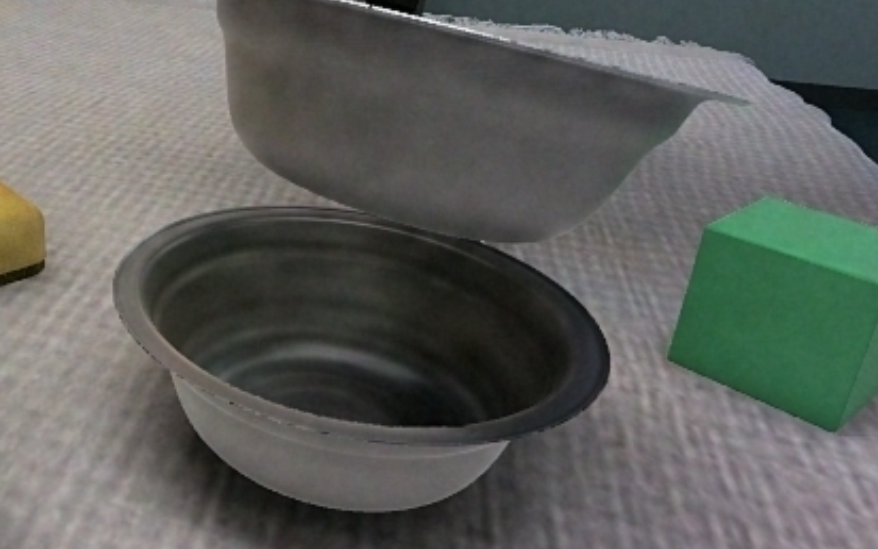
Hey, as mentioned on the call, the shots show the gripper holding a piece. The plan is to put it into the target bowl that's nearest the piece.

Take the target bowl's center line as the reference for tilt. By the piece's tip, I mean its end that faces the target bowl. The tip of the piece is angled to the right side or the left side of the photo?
It is angled to the left side.
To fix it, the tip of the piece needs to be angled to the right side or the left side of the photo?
It needs to be angled to the right side.
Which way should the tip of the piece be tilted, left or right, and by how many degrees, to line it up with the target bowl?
Right, 9 degrees
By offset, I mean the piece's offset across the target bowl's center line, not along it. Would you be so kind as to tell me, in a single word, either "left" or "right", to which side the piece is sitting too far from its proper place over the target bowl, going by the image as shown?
right
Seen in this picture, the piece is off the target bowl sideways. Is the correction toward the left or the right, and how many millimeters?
Toward the left, 7 mm
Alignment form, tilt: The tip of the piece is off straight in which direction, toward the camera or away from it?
The tip is off straight by 11° toward the camera.
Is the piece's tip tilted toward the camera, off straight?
Yes.
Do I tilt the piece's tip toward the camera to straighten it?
No.
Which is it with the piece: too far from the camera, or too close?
Too close to the camera, 7 mm.
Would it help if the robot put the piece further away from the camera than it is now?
Yes
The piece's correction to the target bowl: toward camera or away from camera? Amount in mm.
Away from camera, 7 mm.
